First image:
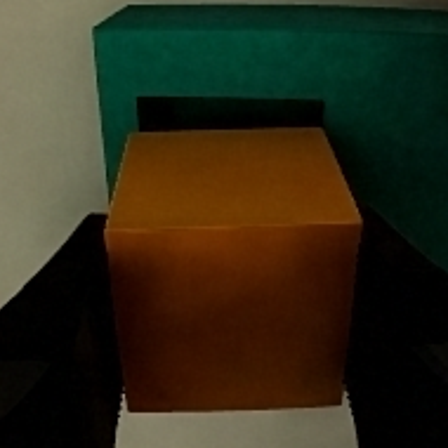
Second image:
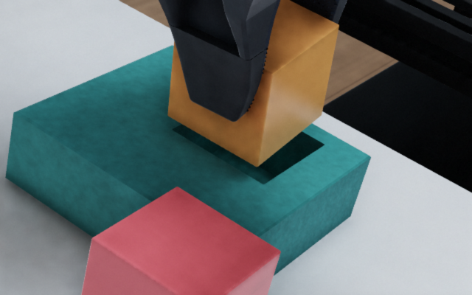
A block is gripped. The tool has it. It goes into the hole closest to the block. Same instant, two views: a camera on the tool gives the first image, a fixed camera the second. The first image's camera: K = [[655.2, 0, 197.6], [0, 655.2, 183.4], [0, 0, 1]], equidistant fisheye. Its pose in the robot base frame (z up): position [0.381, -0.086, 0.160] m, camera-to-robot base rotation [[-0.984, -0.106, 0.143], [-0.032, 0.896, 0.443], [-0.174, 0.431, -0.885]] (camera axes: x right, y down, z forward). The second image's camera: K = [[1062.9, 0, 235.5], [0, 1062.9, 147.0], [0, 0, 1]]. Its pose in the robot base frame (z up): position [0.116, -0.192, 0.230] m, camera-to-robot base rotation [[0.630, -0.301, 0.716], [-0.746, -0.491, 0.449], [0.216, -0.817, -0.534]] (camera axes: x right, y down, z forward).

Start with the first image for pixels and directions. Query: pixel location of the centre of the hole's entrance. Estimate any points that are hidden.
(230, 183)

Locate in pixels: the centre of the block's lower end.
(228, 213)

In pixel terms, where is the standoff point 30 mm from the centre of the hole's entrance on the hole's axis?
(209, 253)

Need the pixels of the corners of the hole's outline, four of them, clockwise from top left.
(136, 95), (325, 100), (317, 264), (149, 255)

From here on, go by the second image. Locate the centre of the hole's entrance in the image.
(249, 137)

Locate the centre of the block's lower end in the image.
(245, 116)

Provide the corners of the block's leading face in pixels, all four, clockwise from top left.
(166, 116), (235, 68), (322, 115), (256, 168)

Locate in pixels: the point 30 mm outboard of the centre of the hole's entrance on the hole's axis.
(269, 65)

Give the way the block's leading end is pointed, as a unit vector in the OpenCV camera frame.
[-0.11, 0.76, 0.64]

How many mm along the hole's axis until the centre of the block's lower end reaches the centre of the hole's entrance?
7.2 mm

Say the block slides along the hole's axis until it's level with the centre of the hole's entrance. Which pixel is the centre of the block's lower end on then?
(241, 132)

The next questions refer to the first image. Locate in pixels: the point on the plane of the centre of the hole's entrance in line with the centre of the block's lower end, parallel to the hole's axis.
(232, 198)

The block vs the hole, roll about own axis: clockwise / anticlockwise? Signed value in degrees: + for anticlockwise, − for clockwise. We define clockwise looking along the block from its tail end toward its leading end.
0

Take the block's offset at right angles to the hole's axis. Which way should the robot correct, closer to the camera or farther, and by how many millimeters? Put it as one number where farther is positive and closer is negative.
-3.6 mm

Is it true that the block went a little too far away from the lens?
Yes

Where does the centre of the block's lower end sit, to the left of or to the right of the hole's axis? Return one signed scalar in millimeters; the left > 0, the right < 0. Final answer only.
-1.3
